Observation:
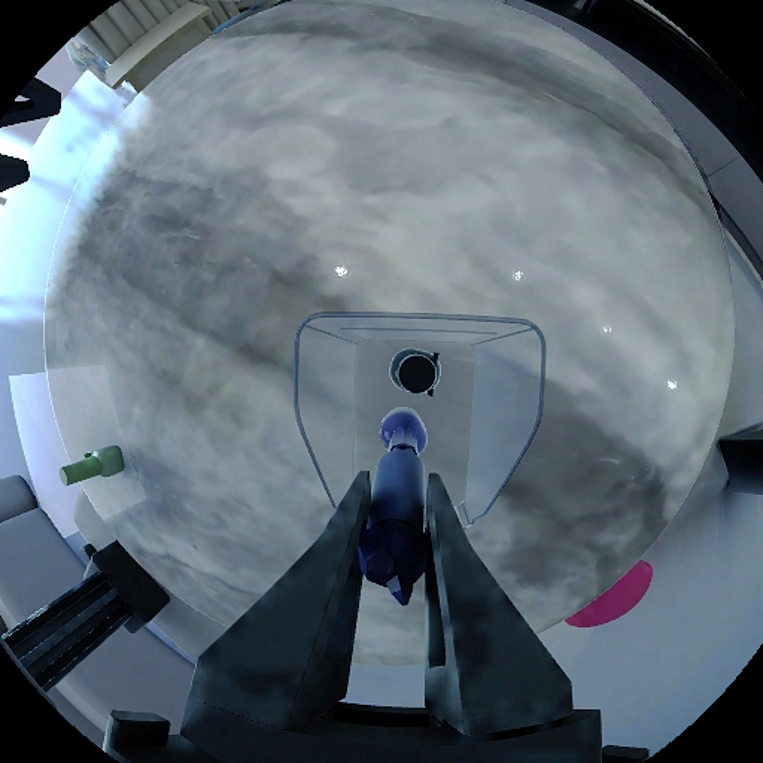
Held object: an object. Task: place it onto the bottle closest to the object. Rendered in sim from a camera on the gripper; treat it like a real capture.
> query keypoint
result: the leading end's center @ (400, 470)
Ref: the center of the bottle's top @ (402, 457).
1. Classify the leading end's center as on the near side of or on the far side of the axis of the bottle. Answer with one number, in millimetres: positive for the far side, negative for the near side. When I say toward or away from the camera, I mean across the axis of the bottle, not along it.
-3.0

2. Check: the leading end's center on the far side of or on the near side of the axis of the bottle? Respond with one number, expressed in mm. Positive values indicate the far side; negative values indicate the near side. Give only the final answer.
-3.0

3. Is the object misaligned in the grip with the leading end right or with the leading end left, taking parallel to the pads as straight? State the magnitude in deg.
right, 1°

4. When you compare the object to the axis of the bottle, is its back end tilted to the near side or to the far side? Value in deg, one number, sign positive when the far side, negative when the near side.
14

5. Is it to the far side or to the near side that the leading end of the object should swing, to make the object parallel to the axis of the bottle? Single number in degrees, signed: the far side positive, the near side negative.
14
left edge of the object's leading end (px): (376, 468)
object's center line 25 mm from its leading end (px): (397, 508)
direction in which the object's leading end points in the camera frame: [0.10, -0.30, 0.95]

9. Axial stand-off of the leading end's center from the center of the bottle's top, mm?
Unclear at this size: roughly 21 to 39 mm. A closer look would settle it.
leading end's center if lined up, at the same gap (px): (401, 476)
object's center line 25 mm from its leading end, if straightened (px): (398, 494)
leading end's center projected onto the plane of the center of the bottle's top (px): (402, 452)
